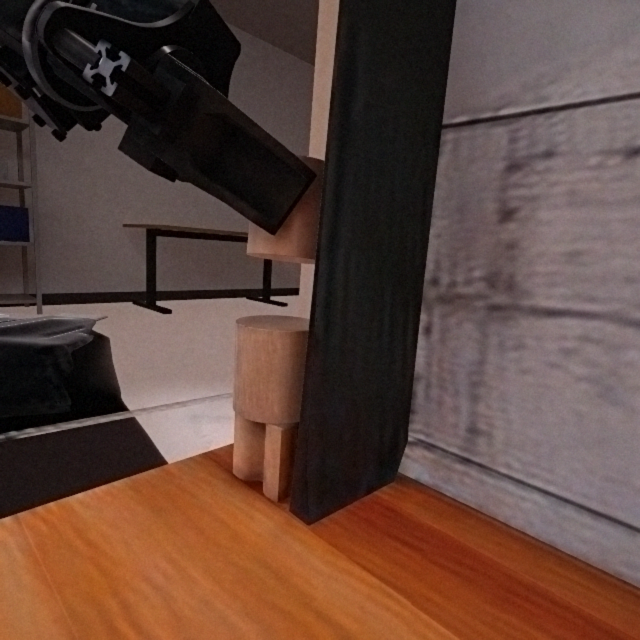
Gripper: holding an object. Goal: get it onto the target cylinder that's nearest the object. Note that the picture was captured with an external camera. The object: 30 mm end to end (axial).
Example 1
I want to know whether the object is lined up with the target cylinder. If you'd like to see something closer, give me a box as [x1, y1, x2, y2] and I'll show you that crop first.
[170, 180, 360, 370]
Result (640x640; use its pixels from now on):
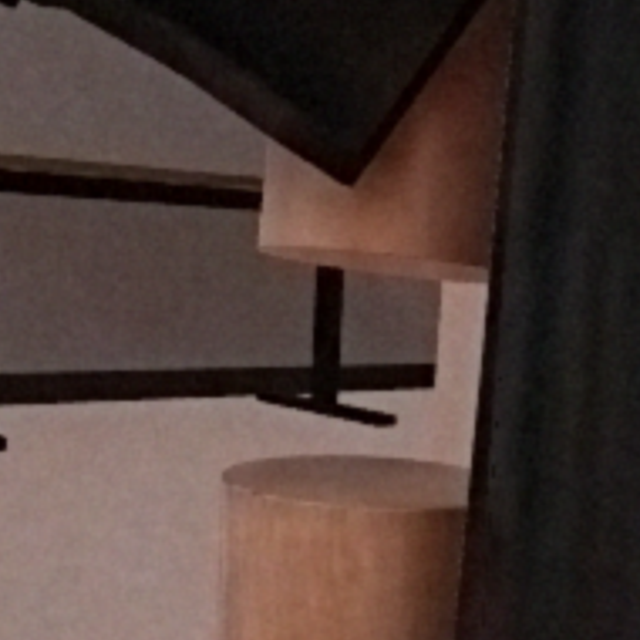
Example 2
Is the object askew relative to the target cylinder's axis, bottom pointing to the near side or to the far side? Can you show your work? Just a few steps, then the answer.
If it were straight, the object would be seen about 88° from end-on
It's seen about 94° from end-on
Its rear end leans 94 - 88 = 6° to the far side, so its bottom points to the near side
So: near side
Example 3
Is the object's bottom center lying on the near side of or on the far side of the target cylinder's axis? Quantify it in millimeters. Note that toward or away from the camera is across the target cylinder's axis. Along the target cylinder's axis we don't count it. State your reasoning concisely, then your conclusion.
Bottom at (403, 267), target cylinder at (370, 478)
Gap along the axis ≈ 20.8 mm
Pushed straight on, it lands at (391, 473)
Its miss has a component of 6.1 px to the far side
Scale that way ≈ 1.71 px/mm
Offset = 6.1 / 1.71 = 3.6 mm
So: 3.6 mm to the far side
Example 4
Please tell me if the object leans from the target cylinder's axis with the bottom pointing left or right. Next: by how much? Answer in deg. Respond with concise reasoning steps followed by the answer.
Bottom at (403, 267)
10 mm back along its center line: (413, 166)
If it were straight, that would be at (408, 164)
The difference has a component of 5.4 px right
At about 10.19 px/mm, that's 5.4 / 10.19 = 0.5 mm
Its rear end leans asin(0.5 / 10) = 3° that way, so its bottom points left
So: 3° left
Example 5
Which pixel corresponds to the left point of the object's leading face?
(258, 250)
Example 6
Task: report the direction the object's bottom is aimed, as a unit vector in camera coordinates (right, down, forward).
[-0.11, 0.99, 0.06]
